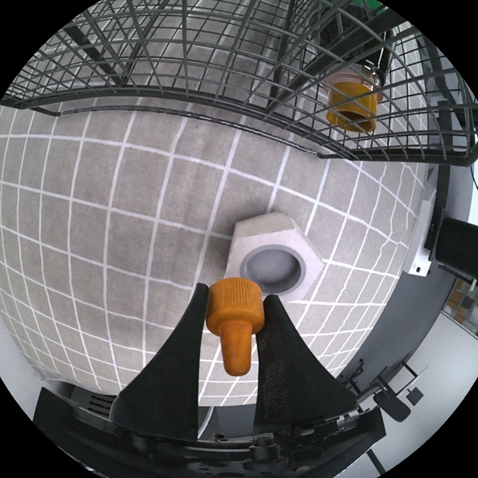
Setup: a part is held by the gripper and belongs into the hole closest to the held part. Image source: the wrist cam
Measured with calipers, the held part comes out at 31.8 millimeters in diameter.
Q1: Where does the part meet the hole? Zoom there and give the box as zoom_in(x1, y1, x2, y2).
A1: zoom_in(120, 160, 360, 400)
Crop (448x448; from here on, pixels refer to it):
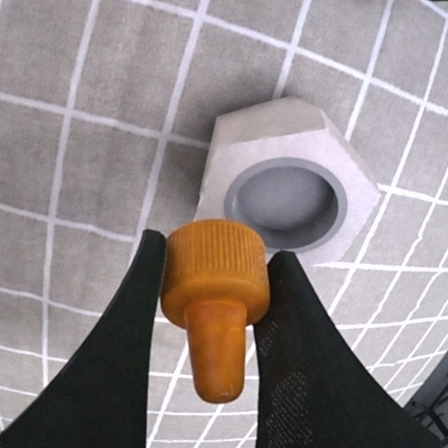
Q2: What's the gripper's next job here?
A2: Swing the part's rear end 11 degrees left and 3 degrees towards the camera, pivoting on its leading end. Shift the part 22 mm right. Then push it straight in.
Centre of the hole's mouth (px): (285, 211)
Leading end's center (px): (212, 255)
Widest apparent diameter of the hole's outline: 106 px
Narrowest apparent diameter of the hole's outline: 83 px
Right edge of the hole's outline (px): (337, 215)
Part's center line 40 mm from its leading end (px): (220, 379)
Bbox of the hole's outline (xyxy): [232, 166, 338, 249]
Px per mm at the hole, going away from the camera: 2.2
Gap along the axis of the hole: 24 mm
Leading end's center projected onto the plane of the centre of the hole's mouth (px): (223, 207)
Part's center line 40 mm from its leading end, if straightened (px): (185, 373)
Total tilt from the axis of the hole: 12 degrees
